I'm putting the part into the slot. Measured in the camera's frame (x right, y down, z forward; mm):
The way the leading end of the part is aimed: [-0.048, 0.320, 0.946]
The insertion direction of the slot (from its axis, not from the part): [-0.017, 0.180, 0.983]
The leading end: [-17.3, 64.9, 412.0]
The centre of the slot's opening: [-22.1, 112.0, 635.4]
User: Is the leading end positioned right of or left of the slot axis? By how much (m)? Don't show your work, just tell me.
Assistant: right, 0.0008 m
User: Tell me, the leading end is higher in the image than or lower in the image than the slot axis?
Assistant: higher
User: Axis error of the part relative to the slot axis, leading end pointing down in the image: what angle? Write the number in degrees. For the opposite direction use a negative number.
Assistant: 8
